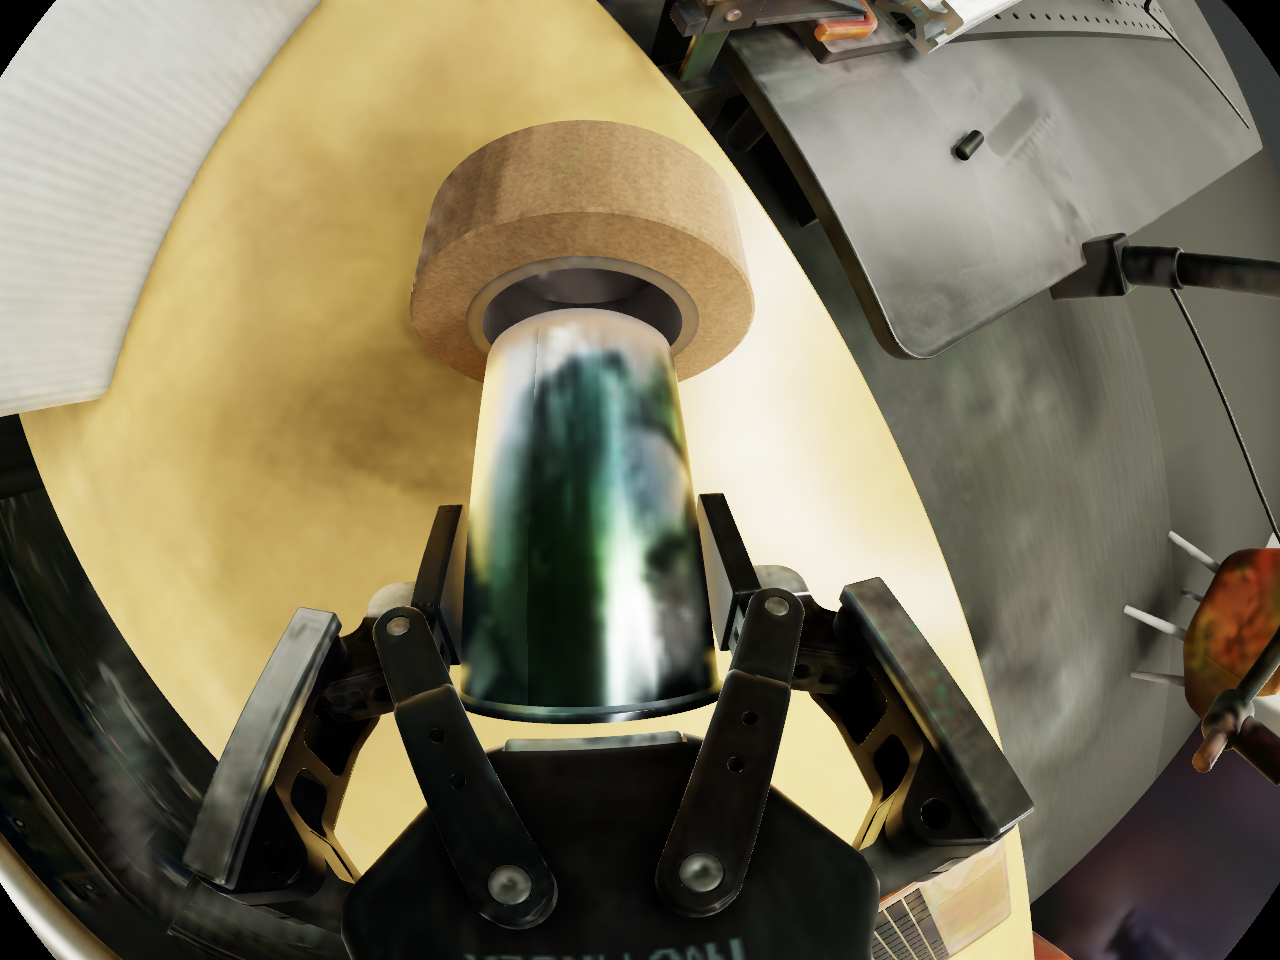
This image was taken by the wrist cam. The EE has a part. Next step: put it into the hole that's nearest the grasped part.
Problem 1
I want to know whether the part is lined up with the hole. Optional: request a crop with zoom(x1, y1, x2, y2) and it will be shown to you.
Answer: zoom(250, 130, 860, 740)
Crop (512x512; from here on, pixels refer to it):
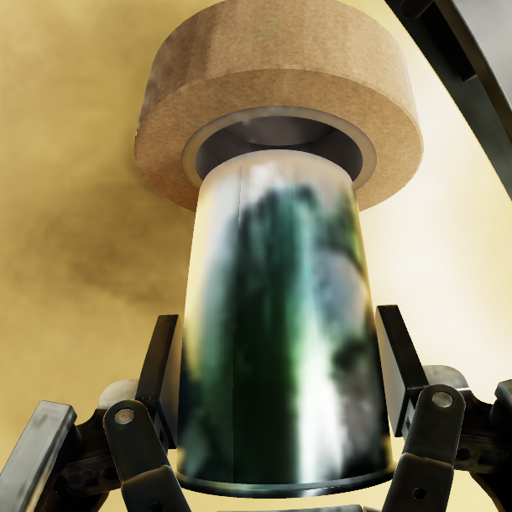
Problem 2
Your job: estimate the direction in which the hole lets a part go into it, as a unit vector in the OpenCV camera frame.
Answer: [-0.04, -0.96, 0.26]
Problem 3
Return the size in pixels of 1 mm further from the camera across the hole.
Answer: 1.5
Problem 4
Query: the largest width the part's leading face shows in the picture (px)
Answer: 145 px
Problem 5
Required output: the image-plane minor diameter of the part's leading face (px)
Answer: 70 px
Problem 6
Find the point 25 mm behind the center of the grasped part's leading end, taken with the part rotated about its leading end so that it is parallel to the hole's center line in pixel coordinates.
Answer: [277, 255]
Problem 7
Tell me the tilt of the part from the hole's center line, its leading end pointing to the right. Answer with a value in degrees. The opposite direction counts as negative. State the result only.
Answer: 0
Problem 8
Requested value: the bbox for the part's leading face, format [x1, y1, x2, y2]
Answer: [205, 146, 349, 215]
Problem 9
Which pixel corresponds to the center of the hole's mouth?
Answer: [278, 167]
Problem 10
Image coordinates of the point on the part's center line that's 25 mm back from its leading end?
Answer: [277, 256]
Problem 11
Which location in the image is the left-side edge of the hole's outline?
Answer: [195, 169]
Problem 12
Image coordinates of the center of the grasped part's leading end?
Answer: [277, 185]
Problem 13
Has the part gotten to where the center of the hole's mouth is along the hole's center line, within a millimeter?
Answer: no
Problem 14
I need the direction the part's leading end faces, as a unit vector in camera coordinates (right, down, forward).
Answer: [-0.05, -0.97, 0.25]
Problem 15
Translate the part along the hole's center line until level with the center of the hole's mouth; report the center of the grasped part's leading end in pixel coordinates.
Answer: [277, 167]
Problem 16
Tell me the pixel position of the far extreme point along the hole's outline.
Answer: [278, 205]
